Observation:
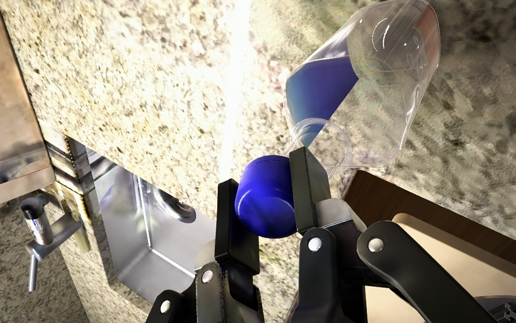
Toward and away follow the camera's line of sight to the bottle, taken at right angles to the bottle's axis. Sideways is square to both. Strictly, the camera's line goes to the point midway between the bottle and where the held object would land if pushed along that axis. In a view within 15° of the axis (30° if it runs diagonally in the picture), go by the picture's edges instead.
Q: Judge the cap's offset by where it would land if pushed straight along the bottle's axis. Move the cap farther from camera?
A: No

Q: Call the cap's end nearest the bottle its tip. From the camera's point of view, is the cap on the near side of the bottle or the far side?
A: The far side.

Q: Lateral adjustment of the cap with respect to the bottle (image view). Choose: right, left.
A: Right

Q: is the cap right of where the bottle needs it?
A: no

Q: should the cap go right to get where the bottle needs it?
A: yes

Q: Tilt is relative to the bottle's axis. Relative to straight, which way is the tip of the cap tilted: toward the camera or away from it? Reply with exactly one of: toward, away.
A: away

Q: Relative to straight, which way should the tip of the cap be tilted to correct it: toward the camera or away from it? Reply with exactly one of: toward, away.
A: toward

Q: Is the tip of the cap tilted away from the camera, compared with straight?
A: Yes

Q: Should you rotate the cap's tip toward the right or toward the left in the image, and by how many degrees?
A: Toward the right, 17°

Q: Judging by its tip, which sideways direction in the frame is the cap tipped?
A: Left
